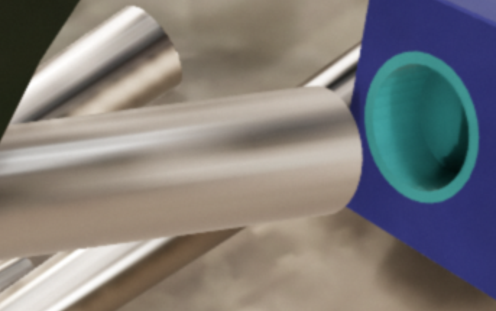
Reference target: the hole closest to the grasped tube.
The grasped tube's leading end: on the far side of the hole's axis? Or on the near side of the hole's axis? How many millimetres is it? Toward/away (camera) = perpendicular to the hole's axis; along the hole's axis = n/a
0.5 mm to the far side

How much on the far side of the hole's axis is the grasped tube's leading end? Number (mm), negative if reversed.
0.5

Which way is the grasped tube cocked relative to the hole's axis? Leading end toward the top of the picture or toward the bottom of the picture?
Down

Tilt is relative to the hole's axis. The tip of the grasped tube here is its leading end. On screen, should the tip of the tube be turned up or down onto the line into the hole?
up

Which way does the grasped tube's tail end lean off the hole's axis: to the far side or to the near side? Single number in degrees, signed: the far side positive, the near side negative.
1.3
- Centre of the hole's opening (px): (419, 128)
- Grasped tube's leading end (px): (320, 150)
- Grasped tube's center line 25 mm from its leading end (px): (192, 168)
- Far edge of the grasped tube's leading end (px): (281, 161)
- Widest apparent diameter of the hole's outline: 129 px
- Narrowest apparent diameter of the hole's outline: 93 px
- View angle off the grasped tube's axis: 49.6°
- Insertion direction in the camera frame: [0.70, -0.29, 0.65]
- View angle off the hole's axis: 42.9°
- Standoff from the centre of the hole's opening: 23.5 mm
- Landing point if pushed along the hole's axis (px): (416, 125)
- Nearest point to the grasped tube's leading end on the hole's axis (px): (323, 153)
